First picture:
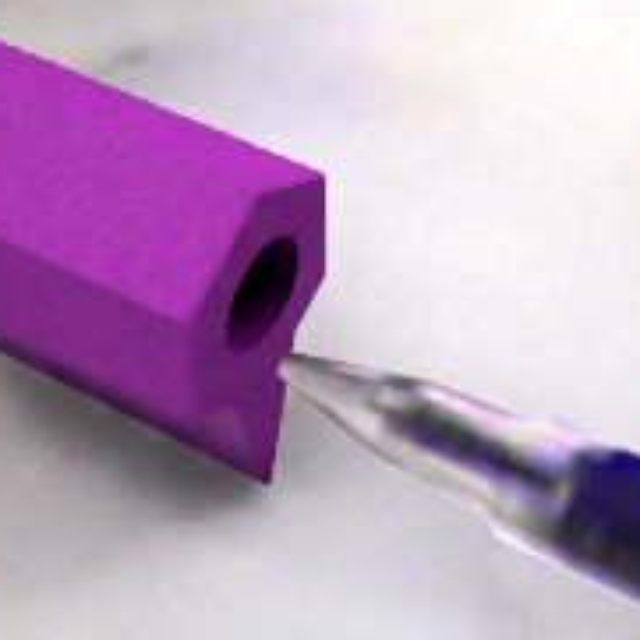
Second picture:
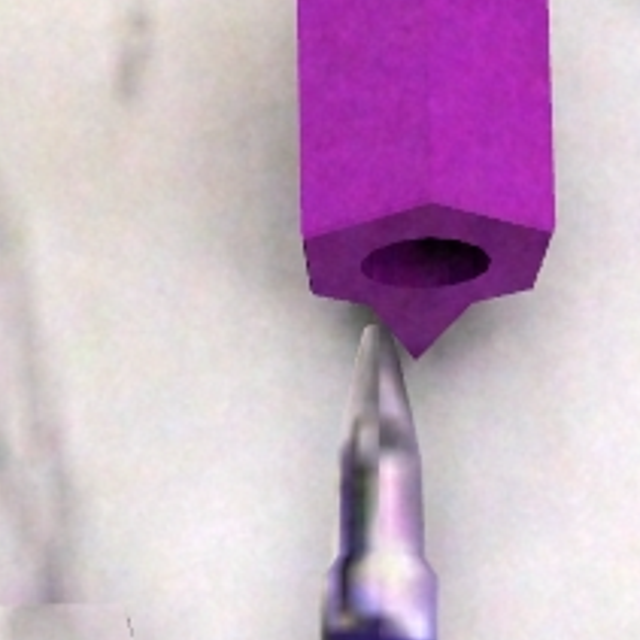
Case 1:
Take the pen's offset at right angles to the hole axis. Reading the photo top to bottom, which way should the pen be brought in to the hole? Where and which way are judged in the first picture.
Toward the top
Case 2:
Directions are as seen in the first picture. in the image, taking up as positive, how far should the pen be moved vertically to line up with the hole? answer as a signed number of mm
+5.1 mm
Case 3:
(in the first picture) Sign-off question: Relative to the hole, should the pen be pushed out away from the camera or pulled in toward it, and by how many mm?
Out away from the camera, 1.6 mm
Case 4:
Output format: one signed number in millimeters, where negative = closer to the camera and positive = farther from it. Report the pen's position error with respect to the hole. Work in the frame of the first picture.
-1.6
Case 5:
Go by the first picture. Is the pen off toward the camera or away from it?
toward
